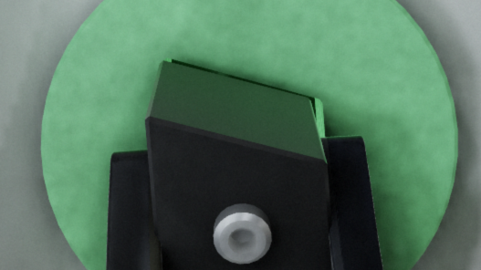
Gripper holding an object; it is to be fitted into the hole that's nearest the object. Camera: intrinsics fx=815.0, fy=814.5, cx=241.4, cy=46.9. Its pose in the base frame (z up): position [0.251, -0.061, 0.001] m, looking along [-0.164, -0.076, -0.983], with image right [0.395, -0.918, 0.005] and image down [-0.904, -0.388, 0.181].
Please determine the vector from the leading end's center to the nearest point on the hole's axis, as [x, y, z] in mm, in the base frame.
[-1.9, -2.1, 0.0]

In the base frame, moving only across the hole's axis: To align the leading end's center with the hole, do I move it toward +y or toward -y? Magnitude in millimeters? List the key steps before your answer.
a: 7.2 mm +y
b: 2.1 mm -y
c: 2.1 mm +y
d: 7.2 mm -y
Move to the right ≈ 1.1 mm, along [0.43, -0.90, 0.00]
Move further from the camera ≈ 2.6 mm, along [-0.90, -0.43, 0.00]
y: 1.1 × -0.9 + 2.6 × -0.43 = -2.1 mm
Final answer: b

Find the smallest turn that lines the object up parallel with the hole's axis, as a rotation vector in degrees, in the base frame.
[-3, 6, 0]

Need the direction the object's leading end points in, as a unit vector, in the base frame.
[0.11, 0.06, -0.99]

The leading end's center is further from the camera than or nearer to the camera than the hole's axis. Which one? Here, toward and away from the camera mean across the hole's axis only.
Nearer

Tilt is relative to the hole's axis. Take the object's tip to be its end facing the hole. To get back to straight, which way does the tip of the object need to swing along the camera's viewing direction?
Away from the camera

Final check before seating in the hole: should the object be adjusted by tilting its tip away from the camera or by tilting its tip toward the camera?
It should be adjusted by tilting its tip 7° away from the camera.

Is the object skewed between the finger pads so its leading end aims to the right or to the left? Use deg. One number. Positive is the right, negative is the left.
0

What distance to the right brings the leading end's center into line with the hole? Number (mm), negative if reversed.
+1.1

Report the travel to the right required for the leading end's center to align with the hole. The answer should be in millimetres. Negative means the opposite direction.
+1.1

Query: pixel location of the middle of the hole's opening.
(249, 153)

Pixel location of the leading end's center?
(242, 143)

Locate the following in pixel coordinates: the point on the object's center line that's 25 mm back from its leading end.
(245, 218)

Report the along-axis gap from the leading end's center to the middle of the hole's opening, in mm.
2.6 mm

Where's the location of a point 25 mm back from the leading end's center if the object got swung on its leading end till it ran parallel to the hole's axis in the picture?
(243, 197)

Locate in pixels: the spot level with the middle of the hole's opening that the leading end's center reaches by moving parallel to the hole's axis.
(242, 139)
